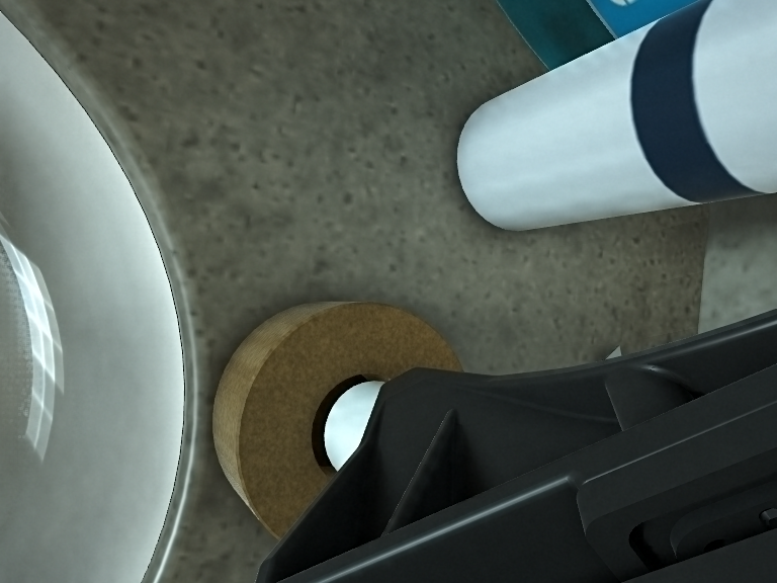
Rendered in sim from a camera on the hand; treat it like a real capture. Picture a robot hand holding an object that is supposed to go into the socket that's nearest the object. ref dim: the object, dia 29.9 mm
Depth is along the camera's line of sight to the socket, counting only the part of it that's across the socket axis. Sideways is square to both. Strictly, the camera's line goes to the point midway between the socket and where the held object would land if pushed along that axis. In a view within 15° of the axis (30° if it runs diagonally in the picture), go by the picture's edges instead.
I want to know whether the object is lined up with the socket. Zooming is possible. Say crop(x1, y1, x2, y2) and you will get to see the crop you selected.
crop(260, 340, 460, 540)
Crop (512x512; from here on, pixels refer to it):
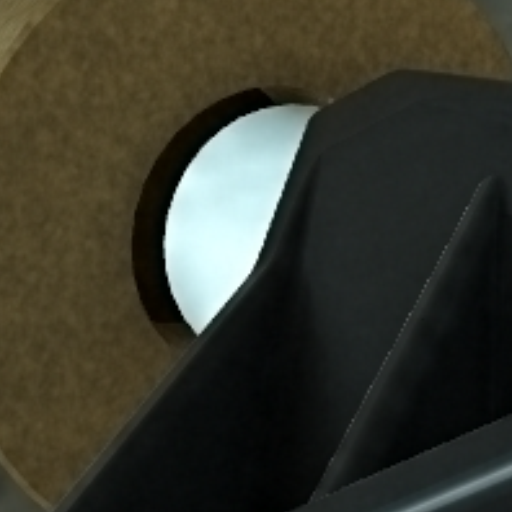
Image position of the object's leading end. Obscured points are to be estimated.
(274, 229)
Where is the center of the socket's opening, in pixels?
(270, 232)
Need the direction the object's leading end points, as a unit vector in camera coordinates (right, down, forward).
[-0.51, -0.02, 0.86]
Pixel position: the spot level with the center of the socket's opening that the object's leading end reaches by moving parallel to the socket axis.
(268, 226)
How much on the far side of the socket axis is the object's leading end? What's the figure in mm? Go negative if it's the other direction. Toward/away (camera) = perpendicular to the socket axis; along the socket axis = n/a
-0.6
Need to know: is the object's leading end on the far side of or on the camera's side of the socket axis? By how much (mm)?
0.6 mm to the camera's side
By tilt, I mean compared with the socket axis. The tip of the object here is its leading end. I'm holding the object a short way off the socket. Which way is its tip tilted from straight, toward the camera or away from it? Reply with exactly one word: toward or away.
toward
